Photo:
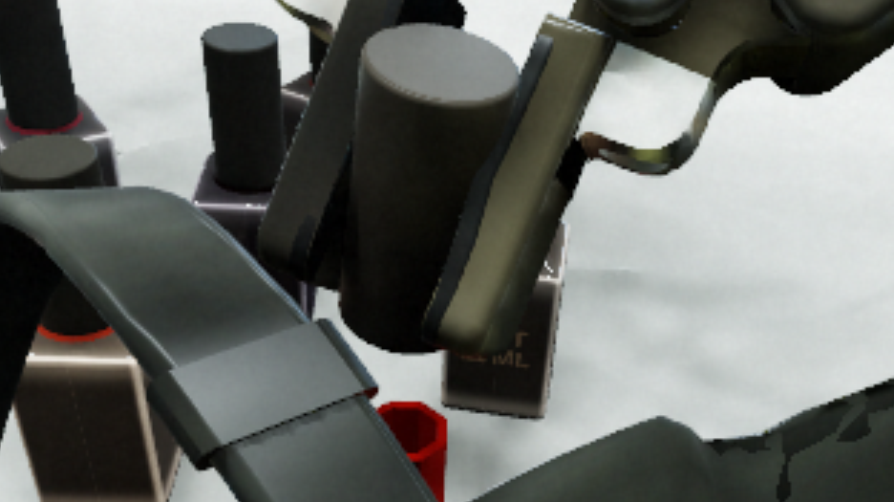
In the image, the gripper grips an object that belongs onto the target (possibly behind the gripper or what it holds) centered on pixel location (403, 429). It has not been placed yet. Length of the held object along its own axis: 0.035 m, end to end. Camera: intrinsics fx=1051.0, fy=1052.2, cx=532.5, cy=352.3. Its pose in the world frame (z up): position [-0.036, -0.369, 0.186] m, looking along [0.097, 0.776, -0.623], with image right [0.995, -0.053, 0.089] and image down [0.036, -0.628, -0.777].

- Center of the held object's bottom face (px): [405, 310]
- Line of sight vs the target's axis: 46.9 degrees
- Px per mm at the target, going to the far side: 4.9
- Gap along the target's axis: 20.7 mm
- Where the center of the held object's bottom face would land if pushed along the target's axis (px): [403, 430]
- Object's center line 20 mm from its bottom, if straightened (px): [408, 170]
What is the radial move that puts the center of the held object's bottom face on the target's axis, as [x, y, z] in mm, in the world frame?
[0.0, 0.1, 0.0]
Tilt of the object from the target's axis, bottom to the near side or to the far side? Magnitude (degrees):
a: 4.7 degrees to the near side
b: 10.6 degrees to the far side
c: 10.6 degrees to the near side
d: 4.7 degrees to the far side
d
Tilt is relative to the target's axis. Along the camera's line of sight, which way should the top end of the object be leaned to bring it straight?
Away from the camera
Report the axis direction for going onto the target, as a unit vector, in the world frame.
[0.00, 0.00, -1.00]
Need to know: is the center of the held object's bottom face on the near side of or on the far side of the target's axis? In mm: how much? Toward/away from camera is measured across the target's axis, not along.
0.1 mm to the near side
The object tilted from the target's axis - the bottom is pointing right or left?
Left
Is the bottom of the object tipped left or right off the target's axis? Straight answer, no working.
Left
